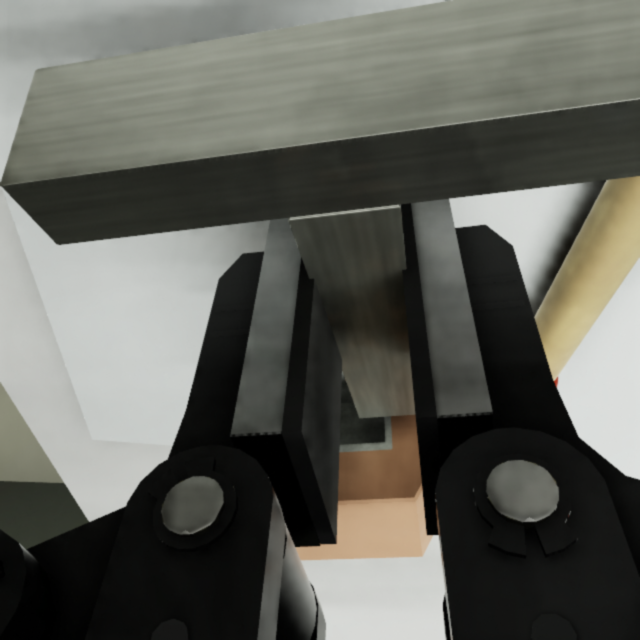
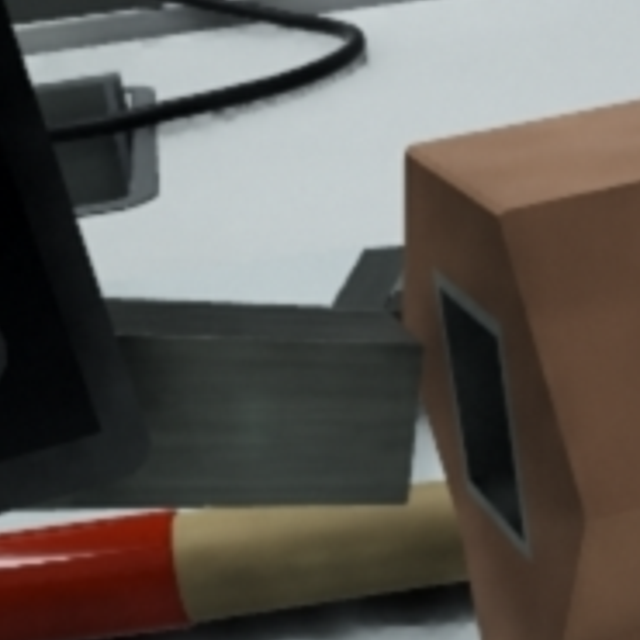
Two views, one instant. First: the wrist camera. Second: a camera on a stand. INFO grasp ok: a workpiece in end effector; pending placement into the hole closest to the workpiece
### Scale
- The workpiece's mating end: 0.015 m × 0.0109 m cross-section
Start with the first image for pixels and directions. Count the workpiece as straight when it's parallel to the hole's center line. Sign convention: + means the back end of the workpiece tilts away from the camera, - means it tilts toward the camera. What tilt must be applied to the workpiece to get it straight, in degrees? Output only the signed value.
+15
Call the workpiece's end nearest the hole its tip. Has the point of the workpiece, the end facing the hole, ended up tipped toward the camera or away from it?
Away from it
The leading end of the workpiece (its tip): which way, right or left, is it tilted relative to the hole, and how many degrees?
Right, 2°
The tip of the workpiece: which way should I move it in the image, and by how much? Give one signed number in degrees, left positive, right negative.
2°
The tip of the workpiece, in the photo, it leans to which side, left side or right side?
right
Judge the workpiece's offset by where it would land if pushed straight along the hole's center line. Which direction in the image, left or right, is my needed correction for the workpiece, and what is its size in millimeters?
Left, 8.6 mm
